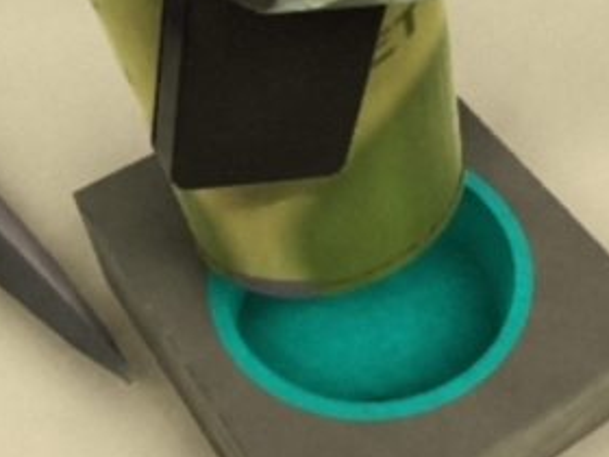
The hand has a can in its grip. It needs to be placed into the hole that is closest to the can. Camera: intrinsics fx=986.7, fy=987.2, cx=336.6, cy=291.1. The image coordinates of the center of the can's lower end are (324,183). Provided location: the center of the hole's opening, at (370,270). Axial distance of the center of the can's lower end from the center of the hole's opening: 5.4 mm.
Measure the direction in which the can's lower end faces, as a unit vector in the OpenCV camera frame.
[0.18, 0.59, 0.79]
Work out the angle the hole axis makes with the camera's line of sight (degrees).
32 degrees
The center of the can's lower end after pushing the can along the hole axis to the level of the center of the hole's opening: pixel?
(324,204)
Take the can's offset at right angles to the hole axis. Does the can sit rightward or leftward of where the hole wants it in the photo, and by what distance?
Leftward, 7.1 mm
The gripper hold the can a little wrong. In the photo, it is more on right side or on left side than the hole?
Left side
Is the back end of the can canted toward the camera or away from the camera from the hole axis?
Away
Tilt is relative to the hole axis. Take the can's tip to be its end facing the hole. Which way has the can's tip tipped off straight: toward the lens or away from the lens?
Toward the lens, by 6°.
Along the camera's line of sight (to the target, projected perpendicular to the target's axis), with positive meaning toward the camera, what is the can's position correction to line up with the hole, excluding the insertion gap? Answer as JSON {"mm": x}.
{"mm": 12.0}
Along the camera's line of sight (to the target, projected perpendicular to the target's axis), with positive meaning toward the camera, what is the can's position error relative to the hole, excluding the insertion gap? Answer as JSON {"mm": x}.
{"mm": -12.0}
